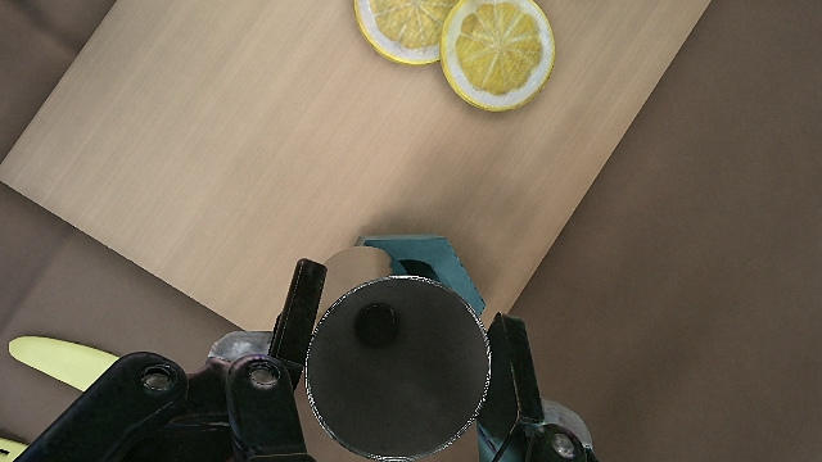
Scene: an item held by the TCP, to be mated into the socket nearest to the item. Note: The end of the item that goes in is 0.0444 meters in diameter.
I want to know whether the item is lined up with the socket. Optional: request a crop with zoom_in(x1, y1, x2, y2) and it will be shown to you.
zoom_in(190, 120, 510, 440)
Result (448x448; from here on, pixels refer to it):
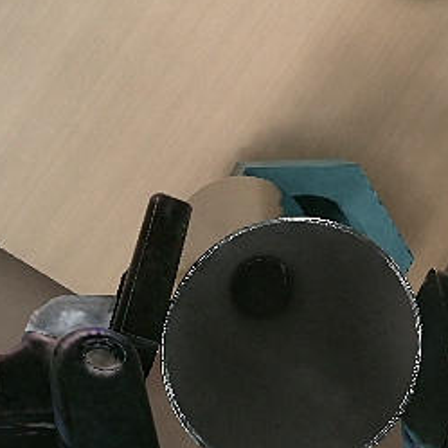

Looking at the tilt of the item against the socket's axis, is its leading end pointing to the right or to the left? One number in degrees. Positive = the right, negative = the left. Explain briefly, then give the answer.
Leading end at (240,247)
50 mm back along its center line: (257,278)
If it were straight, that would be at (258,278)
The difference has a component of 0.9 px to the left
At about 3.96 px/mm, that's 0.9 / 3.96 = 0.2 mm
Its rear end leans asin(0.2 / 50) = 0° that way
Answer: 0

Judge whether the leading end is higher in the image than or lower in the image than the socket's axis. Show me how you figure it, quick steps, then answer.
Leading end at (240,247), socket at (304,264)
Gap along the axis ≈ 8.8 mm
Pushed straight in, it lands at (238,243)
Its miss has a component of 22.8 px toward the top of the picture
Scale that way ≈ 3.1 px/mm
Offset = 22.8 / 3.1 = 7.4 mm
Answer: higher
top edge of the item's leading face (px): (240,175)
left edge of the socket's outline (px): (234,266)
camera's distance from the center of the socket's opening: 28.5 cm
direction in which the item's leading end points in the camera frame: [-0.16, -0.05, 0.99]
